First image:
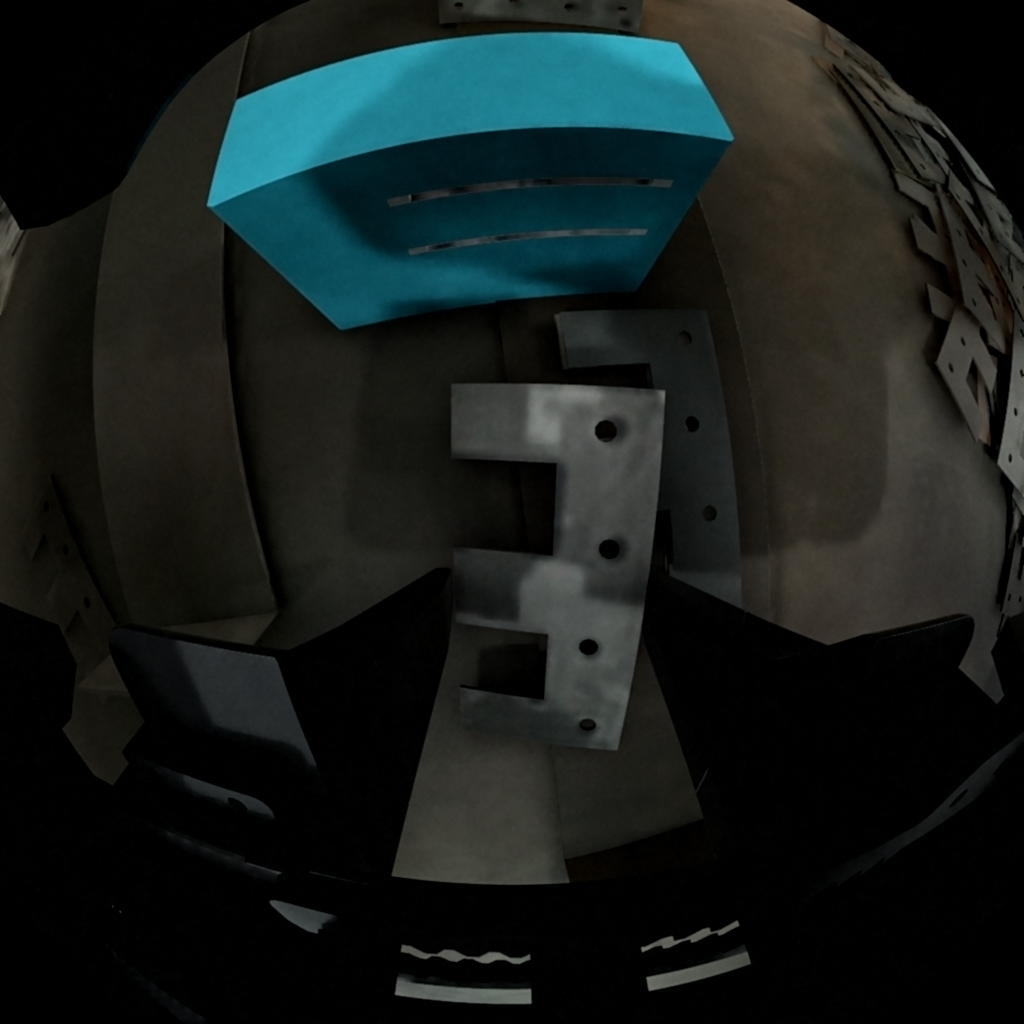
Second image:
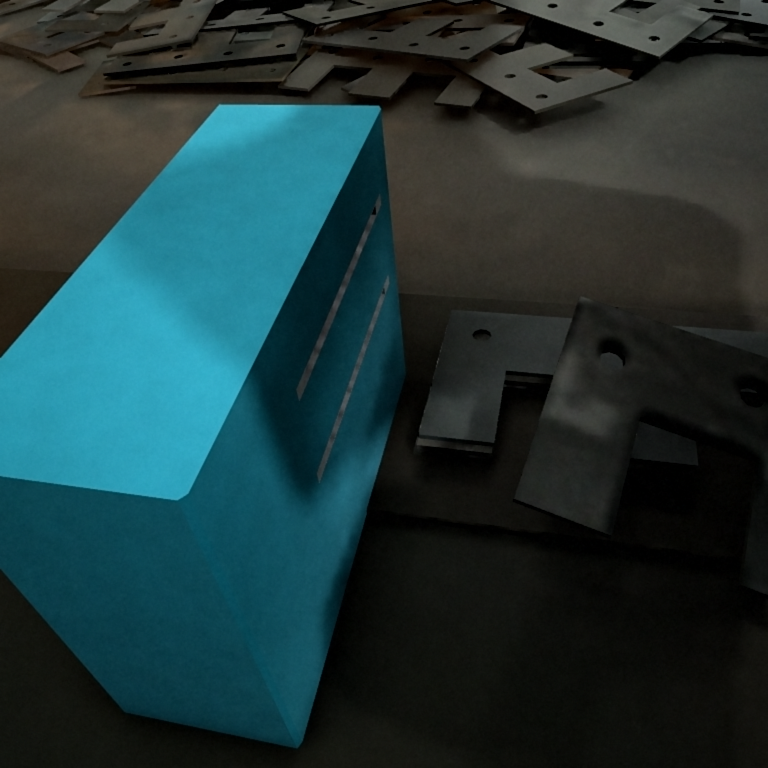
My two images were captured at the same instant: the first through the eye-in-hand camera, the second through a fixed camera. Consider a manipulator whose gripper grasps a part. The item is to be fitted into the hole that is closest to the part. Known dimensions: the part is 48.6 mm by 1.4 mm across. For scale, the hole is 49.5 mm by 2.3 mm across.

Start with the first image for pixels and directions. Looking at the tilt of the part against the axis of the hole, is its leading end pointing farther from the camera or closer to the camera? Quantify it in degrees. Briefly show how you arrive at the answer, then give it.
If it were straight, the part would be seen about 77° from end-on
It's seen about 88° from end-on
Its tail end leans 88 - 77 = 11° farther from the camera, so its leading end points closer to the camera
=> Closer, 11°
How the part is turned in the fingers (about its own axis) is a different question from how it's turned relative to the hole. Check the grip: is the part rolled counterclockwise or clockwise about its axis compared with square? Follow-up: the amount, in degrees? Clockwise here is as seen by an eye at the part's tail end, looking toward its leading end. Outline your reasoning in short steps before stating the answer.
Across its leading end, its midline runs from (452, 383) to (664, 390)
Square in the fingers, that would run from (446, 383) to (659, 390)
So it's rolled about 12° counterclockwise
=> Counterclockwise, 12°
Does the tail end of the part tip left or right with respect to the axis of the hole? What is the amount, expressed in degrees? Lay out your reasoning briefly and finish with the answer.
Leading end at (555, 384)
50 mm back along its center line: (547, 591)
If it were straight, that would be at (583, 605)
The difference has a component of 35.3 px left
At about 4.2 px/mm, that's 35.3 / 4.2 = 8.4 mm
Its tail end leans asin(8.4 / 50) = 10° that way, so its leading end points right
=> Left, 10°
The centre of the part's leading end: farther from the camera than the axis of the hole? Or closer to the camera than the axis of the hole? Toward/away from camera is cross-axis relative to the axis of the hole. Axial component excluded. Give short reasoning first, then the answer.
The first image: leading end at (555, 384), hole at (530, 235)
The second image: leading end at (548, 390), hole at (358, 364)
Let g be the gap along the axis, d the offset away from the first image's camera, and s the offset to the right in the first image
s ≈ 0.1 mm
In the first image it looks 33.4 mm out along the axis: 0.84 g + 0.54 d = 33.4
In the second image it looks 1.8 mm across the axis (down is positive): 0.62 d - 0.79 s = 1.8
Solving: g = 37.8 mm, d = 3.0 mm
=> Farther
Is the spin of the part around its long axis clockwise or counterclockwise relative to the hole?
Counterclockwise
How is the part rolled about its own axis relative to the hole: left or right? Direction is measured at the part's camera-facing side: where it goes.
Left
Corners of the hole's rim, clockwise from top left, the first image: (426, 246), (630, 229), (628, 234), (427, 251)
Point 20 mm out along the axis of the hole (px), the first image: (542, 307)
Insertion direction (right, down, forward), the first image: [-0.13, -0.99, -0.05]
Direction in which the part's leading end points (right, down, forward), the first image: [0.02, -0.96, -0.26]
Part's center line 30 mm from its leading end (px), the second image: (702, 445)
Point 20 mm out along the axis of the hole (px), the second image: (456, 373)
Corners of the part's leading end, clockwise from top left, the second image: (579, 295), (514, 498), (512, 501), (578, 299)
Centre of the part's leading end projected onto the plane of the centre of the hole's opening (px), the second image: (360, 373)
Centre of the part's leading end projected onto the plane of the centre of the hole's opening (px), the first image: (532, 241)
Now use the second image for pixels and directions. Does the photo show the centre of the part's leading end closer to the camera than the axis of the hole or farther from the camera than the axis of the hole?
Farther
